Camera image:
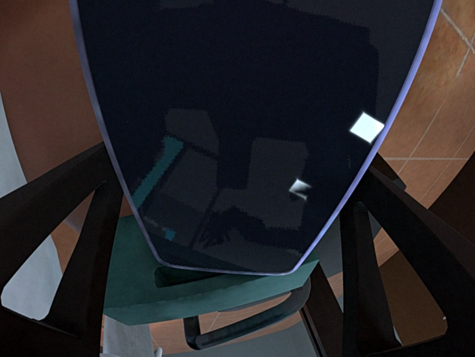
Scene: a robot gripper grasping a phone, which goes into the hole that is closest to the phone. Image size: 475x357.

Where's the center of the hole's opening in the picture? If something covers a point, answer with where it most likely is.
(218, 265)
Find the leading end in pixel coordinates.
(226, 264)
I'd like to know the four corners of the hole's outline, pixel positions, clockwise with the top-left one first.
(153, 268), (277, 239), (285, 257), (155, 288)
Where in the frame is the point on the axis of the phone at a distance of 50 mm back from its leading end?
(231, 217)
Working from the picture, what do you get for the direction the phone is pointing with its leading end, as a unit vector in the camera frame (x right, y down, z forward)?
[-0.08, 0.66, 0.74]
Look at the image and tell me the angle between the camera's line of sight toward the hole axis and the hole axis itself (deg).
24°
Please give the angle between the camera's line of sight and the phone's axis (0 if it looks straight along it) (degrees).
22°
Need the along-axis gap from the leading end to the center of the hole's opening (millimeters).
3 mm
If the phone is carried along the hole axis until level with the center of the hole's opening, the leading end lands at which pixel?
(226, 266)
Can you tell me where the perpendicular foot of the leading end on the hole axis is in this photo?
(218, 263)
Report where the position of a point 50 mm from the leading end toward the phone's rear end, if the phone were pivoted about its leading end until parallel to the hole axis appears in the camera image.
(218, 214)
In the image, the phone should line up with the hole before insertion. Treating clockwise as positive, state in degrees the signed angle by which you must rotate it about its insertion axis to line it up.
-18°
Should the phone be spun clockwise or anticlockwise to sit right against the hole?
anticlockwise
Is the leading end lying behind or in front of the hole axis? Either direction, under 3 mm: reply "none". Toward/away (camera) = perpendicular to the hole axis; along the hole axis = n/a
none
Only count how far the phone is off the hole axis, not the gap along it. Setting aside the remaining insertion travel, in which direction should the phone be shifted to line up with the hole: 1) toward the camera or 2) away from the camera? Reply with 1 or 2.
2
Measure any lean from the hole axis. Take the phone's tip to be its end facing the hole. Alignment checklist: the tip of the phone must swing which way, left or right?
right
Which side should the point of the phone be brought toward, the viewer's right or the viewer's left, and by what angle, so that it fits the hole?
The viewer's right, 5°
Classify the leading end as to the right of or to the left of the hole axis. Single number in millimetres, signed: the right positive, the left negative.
+4
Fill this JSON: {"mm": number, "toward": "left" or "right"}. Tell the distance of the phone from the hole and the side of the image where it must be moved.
{"mm": 4, "toward": "left"}
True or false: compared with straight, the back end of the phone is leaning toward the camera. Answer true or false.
true
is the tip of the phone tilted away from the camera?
yes
